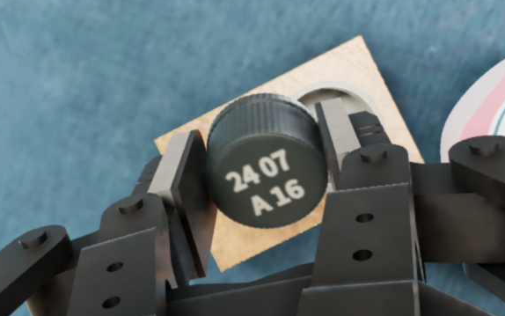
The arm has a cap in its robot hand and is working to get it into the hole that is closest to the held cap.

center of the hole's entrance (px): (330, 137)
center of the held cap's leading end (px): (264, 143)
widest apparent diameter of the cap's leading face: 116 px
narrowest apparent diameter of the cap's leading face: 97 px
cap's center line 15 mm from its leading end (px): (266, 175)
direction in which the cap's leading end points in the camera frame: [0.00, -0.53, 0.85]
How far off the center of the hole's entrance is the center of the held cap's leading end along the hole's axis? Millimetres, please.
Unclear from nearly end-on: probably 31 to 52 mm. A look from the side would help.
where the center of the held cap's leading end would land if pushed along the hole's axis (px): (264, 137)
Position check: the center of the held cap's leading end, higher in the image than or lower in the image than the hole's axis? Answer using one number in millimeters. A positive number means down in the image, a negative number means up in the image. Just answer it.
0.2
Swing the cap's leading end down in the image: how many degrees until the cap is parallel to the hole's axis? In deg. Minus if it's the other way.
29
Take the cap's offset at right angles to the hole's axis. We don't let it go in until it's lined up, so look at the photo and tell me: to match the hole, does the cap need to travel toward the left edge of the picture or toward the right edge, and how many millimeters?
Toward the right edge, 21.9 mm
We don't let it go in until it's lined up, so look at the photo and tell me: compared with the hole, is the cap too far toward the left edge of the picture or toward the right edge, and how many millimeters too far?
Toward the left edge, 21.9 mm
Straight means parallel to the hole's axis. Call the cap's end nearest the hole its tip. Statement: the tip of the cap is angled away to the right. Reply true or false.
false
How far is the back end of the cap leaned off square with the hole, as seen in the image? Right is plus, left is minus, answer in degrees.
2°
